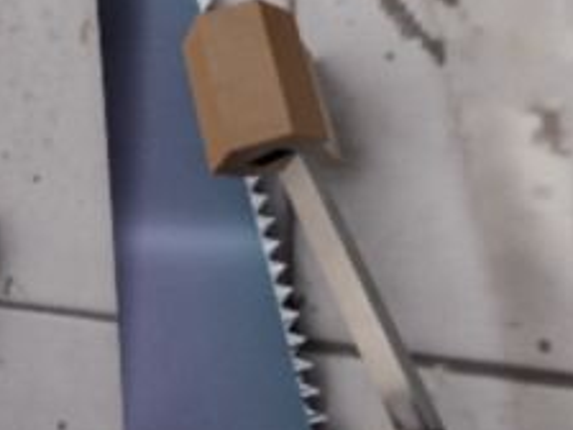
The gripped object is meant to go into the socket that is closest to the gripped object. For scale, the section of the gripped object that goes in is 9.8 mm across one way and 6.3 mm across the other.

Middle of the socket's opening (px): (270, 157)
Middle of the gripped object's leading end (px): (295, 164)
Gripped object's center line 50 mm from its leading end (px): (377, 337)
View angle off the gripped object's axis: 64°
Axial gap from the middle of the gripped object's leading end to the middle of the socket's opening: 5.0 mm
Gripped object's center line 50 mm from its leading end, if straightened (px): (346, 353)
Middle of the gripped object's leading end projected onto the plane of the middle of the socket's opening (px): (291, 146)

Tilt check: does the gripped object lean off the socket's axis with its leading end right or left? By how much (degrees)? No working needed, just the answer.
Left, 9°

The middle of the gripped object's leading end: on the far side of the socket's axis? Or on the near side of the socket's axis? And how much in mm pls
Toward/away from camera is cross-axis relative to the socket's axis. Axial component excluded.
Unclear from this view: somewhere between 11.0 mm to the near side and 0.0 mm. A closer look or another angle would help.

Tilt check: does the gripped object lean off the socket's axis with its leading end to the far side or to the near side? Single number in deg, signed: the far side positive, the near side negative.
11

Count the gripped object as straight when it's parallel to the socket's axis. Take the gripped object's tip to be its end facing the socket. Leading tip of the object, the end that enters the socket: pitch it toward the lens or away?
Toward the lens

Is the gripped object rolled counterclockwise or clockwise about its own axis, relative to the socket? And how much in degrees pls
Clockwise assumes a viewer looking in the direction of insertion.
Hard to tell from this view: somewhere between 0° and 33° counterclockwise. A closer look or another angle would help.
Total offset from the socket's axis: 8.0 mm
